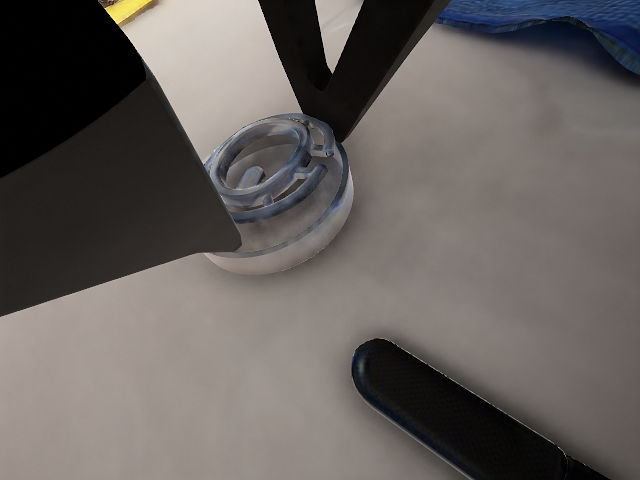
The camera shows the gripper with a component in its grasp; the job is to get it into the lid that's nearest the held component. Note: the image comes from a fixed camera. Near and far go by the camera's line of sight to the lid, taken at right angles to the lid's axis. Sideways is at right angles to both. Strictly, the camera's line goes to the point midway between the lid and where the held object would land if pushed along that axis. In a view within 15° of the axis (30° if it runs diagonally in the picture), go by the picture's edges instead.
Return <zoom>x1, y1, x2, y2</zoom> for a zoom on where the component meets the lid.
<zoom>100, 60, 390, 350</zoom>
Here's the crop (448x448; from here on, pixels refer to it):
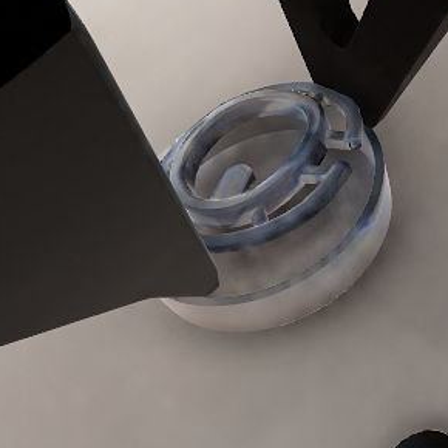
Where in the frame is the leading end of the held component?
(259, 162)
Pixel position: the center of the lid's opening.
(248, 187)
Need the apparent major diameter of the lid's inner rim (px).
259 px
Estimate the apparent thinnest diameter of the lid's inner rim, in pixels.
174 px
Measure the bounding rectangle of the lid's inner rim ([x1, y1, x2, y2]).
[129, 100, 375, 297]
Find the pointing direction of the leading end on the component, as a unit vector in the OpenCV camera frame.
[0.33, 0.60, 0.73]
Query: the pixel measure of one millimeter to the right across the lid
5.8
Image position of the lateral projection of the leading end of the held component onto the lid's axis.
(240, 172)
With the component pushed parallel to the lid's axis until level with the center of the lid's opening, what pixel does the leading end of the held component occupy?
(267, 178)
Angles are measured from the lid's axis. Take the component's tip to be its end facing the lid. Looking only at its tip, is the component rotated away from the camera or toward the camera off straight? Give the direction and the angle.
Toward the camera, 5.9°
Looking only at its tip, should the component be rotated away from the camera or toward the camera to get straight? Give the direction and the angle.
Away from the camera, 5.9°
